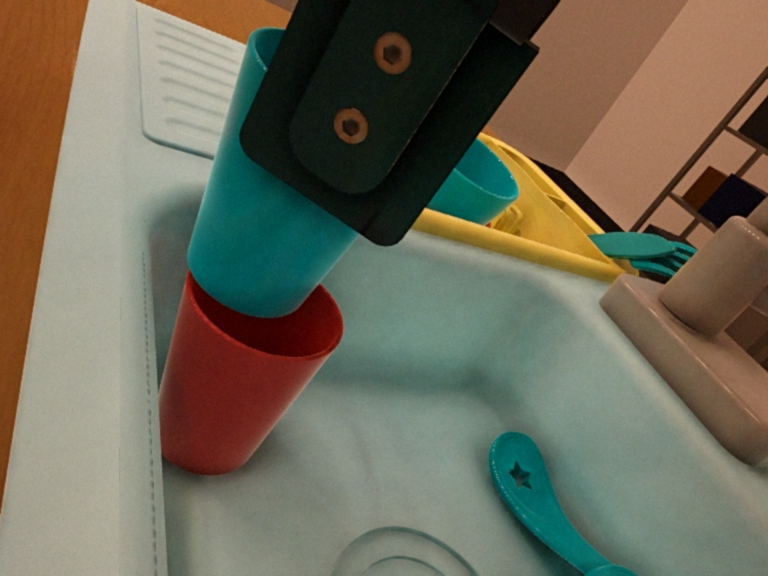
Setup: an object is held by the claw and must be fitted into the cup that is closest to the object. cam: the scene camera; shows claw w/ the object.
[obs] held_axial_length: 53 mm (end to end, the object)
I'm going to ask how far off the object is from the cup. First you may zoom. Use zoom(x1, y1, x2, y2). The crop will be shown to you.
zoom(110, 110, 430, 430)
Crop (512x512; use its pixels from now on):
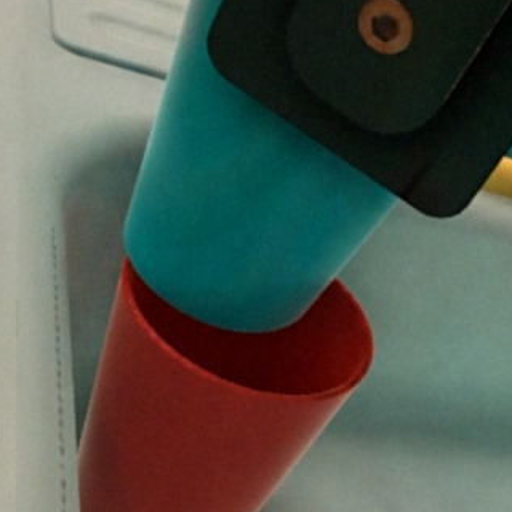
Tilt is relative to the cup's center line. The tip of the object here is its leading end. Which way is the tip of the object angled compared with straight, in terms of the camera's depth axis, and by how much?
Away from the camera, 4°
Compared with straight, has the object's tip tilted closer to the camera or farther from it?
Farther from the camera.
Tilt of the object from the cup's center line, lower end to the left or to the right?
Left
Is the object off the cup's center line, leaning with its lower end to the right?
No
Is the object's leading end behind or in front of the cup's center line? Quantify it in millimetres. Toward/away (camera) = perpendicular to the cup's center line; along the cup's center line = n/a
2 mm behind
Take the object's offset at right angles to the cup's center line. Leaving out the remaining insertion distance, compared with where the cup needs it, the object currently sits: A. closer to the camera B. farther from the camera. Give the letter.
B
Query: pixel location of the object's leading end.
(222, 258)
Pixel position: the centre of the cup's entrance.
(255, 303)
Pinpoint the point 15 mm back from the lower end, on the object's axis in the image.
(260, 188)
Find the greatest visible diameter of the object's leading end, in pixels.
203
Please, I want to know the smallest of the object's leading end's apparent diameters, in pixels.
123
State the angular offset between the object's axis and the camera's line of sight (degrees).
52
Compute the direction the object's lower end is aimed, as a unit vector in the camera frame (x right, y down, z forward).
[-0.50, 0.68, 0.53]
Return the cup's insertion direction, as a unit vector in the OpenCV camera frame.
[-0.46, 0.75, 0.48]
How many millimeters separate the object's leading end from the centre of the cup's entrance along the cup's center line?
4 mm
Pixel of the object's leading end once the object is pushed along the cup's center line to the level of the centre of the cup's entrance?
(214, 275)
